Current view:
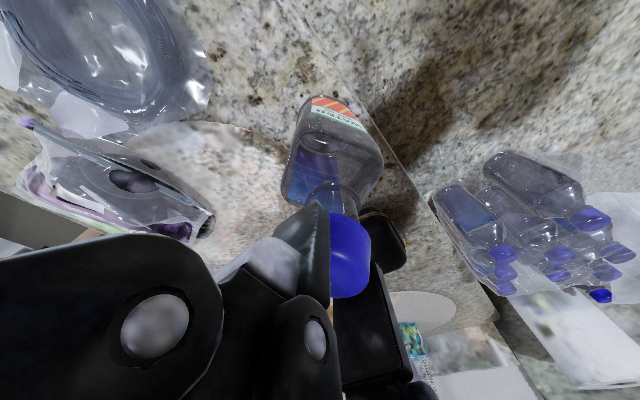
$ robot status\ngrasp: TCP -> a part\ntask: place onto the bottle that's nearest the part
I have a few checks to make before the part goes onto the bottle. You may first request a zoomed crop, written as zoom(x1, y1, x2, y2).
zoom(270, 180, 390, 300)
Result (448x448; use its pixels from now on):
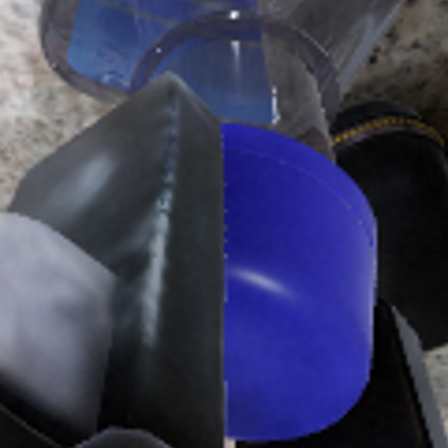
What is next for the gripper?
Swing the part's tail end 13.8° to the right and 2.2° further from the camera, pivoting on its leading end. Shift the part 0.0007 m to the right and 0.0055 m further from the camera. Then push it straight on.
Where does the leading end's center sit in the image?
x=237, y=223
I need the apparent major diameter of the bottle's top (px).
192 px
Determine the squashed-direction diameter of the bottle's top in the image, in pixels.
133 px
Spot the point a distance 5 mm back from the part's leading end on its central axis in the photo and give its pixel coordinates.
x=229, y=258
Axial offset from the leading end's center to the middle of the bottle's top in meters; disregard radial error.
0.0124 m
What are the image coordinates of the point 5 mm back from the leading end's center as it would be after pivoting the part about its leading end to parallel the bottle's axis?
x=240, y=259
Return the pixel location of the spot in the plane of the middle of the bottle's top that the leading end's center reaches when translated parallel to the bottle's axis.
x=231, y=147
